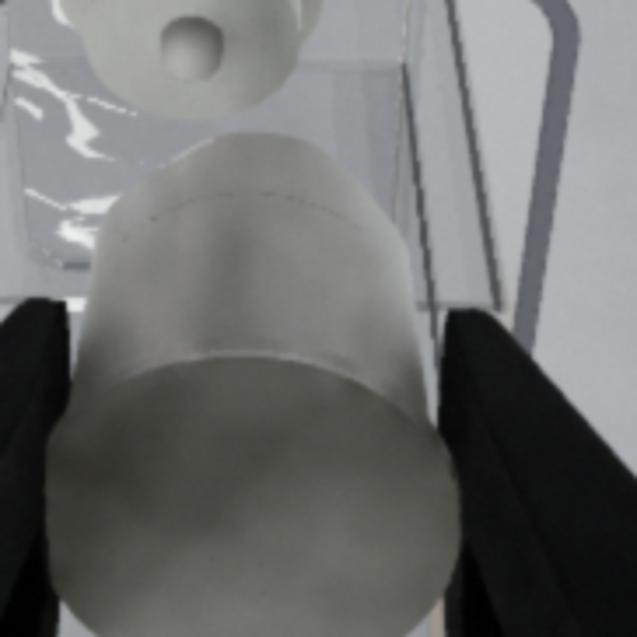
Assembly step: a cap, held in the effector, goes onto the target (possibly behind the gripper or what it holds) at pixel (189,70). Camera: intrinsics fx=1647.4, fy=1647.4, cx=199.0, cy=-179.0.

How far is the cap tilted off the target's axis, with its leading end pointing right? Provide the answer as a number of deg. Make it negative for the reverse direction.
+0.6
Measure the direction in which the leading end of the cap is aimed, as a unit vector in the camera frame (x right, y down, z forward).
[0.04, -0.36, 0.93]
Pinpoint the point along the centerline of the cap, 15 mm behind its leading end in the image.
x=248, y=404
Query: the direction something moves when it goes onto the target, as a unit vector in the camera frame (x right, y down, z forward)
[0.03, -0.55, 0.83]
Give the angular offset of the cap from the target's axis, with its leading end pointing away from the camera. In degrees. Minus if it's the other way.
+12.0
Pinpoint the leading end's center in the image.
x=250, y=268
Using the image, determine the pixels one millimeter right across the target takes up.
11.7
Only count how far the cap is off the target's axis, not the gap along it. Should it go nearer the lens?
Yes
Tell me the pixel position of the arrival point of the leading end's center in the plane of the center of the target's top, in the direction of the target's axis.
x=251, y=91
